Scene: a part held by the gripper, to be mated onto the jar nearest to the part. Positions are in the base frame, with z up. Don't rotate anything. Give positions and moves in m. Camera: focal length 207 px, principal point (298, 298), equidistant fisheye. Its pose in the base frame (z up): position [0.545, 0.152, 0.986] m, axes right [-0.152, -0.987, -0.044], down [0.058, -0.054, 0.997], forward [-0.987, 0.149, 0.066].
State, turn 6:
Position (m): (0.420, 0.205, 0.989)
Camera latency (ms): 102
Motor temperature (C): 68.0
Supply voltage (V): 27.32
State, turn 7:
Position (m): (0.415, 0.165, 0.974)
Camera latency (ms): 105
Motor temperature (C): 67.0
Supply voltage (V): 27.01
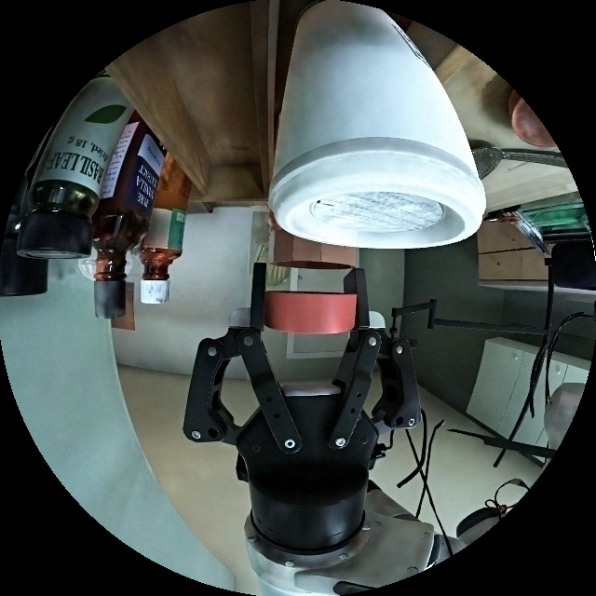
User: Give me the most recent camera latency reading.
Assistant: 105 ms
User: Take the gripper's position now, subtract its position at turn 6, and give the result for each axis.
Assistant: (-0.005, -0.040, -0.015)
